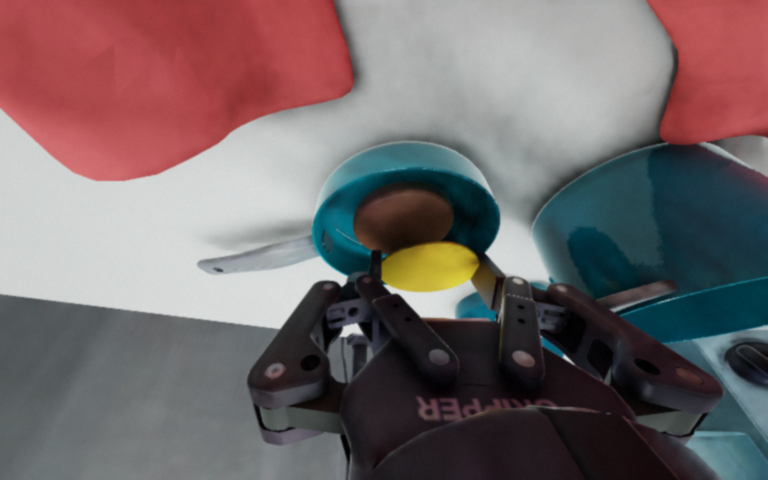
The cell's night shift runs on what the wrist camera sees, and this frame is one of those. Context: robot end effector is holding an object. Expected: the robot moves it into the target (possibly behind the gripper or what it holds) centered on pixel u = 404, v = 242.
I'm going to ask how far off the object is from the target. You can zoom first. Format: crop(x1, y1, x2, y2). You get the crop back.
crop(190, 0, 620, 430)
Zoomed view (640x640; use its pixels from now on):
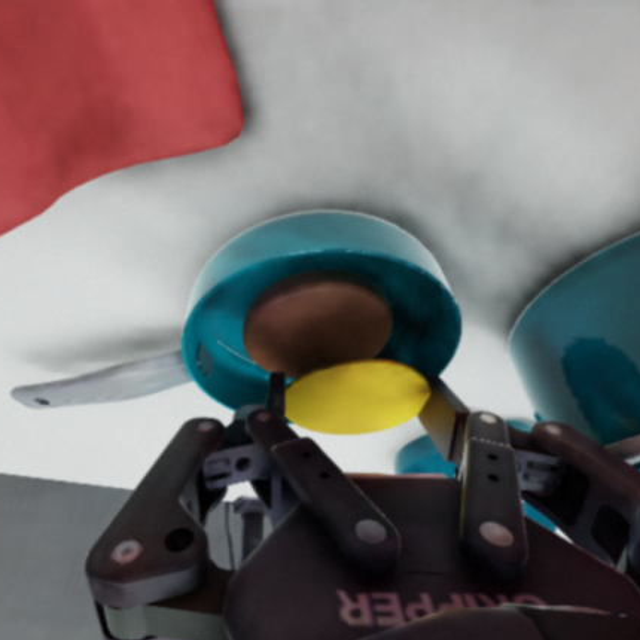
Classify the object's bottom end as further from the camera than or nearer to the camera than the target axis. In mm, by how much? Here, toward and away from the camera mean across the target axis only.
22.0 mm further
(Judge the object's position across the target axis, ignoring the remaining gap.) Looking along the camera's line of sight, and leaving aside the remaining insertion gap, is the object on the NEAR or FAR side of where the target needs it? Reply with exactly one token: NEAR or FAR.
FAR
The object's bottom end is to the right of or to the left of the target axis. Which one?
Right
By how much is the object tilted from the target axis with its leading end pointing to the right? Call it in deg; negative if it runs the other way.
2
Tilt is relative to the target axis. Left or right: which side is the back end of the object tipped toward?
Left
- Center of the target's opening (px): [319, 361]
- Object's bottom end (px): [353, 400]
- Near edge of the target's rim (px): [298, 255]
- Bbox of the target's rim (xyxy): [185, 253, 457, 421]
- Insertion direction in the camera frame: [-0.04, -0.80, 0.60]
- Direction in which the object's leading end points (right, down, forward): [0.00, -0.81, 0.58]
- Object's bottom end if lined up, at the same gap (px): [320, 377]
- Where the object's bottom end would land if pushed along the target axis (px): [350, 385]
